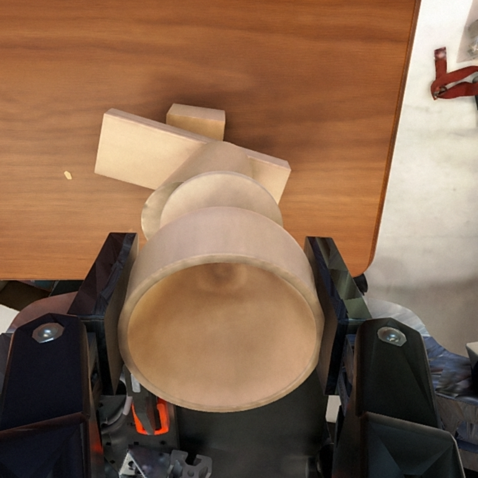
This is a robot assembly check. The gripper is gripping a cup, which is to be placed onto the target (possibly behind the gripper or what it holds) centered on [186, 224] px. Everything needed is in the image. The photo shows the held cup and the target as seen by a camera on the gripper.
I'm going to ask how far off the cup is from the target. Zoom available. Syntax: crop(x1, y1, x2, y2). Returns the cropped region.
crop(100, 110, 360, 370)
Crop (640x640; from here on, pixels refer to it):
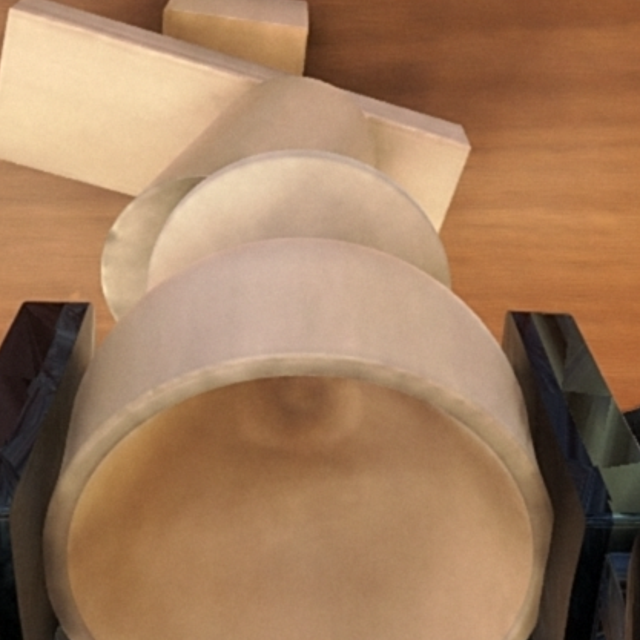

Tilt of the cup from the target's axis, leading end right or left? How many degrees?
Left, 1.2 degrees

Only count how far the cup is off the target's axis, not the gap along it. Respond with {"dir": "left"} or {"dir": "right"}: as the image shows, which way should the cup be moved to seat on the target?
{"dir": "left"}

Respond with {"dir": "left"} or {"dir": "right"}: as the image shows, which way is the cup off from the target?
{"dir": "right"}

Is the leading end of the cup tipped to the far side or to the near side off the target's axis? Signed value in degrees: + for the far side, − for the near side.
-1.0
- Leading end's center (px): [299, 287]
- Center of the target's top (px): [213, 282]
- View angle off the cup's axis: 27.0 degrees
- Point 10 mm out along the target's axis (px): [206, 314]
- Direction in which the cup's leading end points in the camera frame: [-0.04, -0.48, 0.88]
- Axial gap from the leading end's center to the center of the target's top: 1.7 mm
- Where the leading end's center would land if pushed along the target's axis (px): [300, 281]
